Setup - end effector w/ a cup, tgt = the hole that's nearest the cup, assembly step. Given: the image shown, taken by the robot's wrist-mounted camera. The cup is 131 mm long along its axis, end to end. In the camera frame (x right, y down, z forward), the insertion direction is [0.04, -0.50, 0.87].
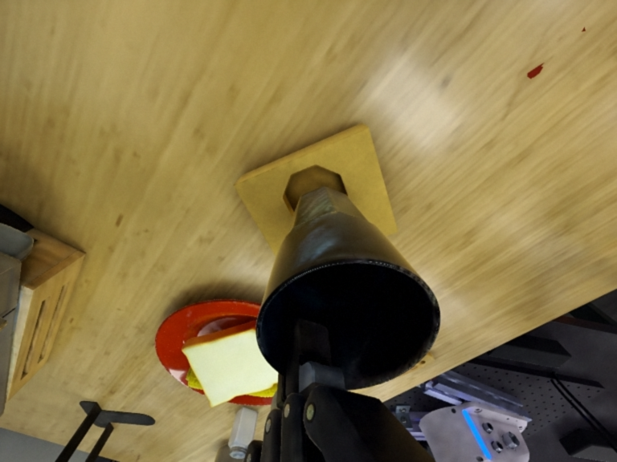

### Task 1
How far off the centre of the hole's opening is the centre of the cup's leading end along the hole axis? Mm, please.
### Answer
6.9 mm
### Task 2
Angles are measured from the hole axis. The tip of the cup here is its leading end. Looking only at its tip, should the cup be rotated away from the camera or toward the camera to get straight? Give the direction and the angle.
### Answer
Toward the camera, 3°
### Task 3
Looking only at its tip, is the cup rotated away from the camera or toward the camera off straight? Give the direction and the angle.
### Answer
Away from the camera, 3°
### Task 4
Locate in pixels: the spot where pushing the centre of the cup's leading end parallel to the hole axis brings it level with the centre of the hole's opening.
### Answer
[323, 211]
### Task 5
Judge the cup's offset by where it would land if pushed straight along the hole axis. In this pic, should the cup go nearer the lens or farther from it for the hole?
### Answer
Nearer
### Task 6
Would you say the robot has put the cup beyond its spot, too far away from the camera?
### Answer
Yes
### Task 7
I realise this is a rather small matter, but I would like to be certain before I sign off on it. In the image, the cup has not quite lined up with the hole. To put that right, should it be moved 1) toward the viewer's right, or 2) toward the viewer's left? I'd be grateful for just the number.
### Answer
2
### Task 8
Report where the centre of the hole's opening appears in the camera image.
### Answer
[315, 197]
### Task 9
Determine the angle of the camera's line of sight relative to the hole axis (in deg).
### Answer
22°
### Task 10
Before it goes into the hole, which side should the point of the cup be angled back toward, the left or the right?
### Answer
It should be angled back toward the right.
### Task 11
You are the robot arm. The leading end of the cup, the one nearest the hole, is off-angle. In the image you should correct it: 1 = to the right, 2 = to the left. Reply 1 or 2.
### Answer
1
